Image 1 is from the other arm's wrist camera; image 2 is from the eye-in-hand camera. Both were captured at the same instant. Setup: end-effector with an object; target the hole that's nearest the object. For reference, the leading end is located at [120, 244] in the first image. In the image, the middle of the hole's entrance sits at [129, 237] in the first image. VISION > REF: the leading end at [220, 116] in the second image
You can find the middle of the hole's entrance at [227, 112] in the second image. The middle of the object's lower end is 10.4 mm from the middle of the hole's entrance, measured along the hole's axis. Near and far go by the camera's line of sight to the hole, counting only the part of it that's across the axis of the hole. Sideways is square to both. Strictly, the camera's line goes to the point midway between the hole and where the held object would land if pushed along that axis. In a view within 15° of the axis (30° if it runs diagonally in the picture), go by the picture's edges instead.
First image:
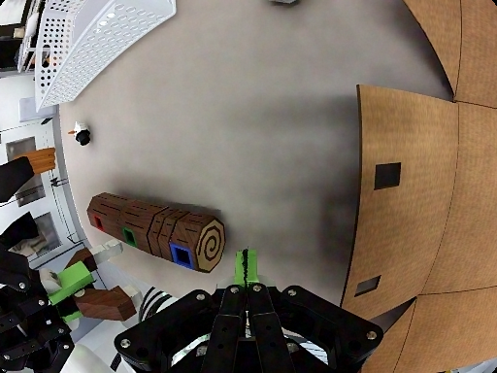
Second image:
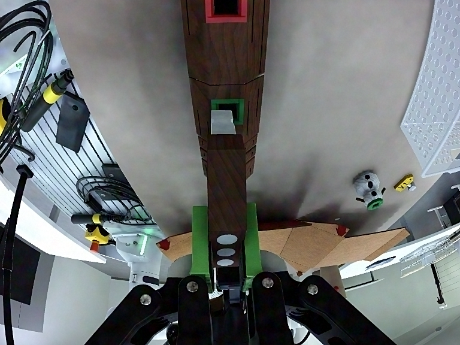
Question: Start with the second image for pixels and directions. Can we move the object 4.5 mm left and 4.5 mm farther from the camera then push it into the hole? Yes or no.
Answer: No. That move goes the wrong way. Tilt the object's tail end 2 degrees left and 8 degrees farther from the camera, pivoting on its leading end. Roll it 4 degrees counterclockwise, as seen from its tail end. Shift the object 4.5 mm right and 4.5 mm farther from the camera. Then slide it straight in.
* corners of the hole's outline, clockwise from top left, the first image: [123, 229], [131, 232], [135, 245], [127, 241]
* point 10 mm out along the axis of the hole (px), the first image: [122, 241]
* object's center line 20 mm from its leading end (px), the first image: [104, 252]
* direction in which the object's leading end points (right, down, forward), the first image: [0.52, -0.24, 0.82]
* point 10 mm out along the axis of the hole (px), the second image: [228, 121]
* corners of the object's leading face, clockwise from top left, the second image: [212, 109], [229, 109], [228, 123], [212, 123]
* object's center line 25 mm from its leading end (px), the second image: [222, 139]
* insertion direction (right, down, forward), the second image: [-0.04, -0.77, 0.63]
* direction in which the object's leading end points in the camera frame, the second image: [-0.08, -0.68, 0.73]
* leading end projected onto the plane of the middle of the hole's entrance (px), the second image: [220, 107]
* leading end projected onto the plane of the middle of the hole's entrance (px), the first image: [128, 240]
